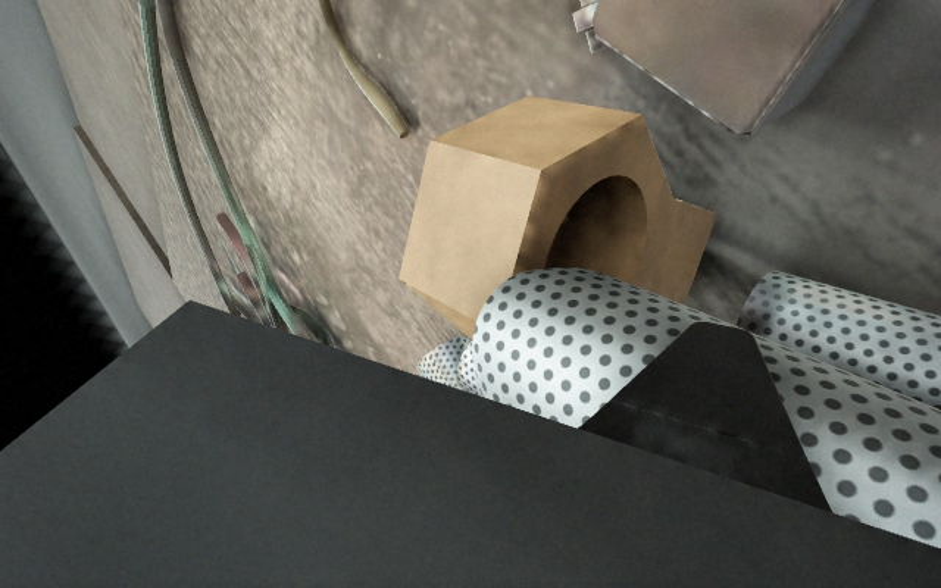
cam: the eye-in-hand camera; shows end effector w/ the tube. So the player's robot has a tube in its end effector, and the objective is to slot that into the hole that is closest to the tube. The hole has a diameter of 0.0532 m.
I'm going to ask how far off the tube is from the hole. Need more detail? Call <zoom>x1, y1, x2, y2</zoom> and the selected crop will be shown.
<zoom>280, 30, 780, 530</zoom>
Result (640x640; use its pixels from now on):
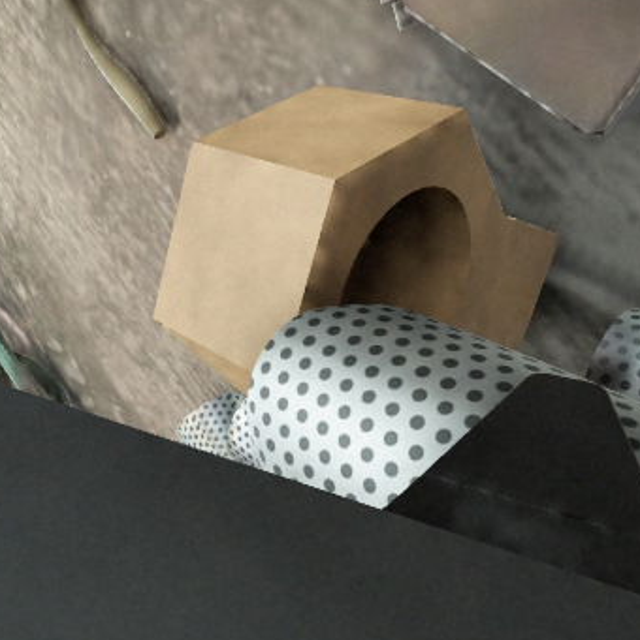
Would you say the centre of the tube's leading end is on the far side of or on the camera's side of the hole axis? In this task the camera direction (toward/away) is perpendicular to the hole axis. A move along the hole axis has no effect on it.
Camera's side
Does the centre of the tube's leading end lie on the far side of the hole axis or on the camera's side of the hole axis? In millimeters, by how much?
Camera's side, 22.6 mm
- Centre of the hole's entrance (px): (408, 294)
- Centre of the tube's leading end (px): (317, 395)
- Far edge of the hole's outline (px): (452, 321)
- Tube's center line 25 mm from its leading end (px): (409, 446)
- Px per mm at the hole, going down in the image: 4.1
